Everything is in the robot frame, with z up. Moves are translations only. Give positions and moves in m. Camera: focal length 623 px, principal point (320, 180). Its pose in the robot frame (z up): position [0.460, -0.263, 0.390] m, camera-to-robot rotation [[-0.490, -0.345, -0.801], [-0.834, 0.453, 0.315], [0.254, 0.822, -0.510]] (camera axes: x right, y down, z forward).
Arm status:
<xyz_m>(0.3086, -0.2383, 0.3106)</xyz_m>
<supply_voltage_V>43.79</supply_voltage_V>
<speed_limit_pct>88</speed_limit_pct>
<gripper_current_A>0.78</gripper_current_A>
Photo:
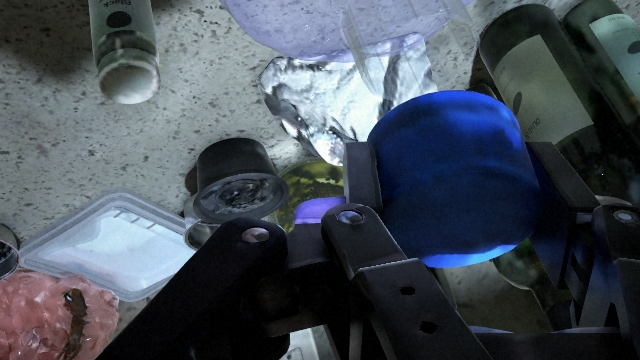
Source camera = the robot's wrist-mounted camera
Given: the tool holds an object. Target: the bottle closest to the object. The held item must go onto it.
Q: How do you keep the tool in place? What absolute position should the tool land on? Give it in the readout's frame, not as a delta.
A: (0.3086, -0.2383, 0.3106)
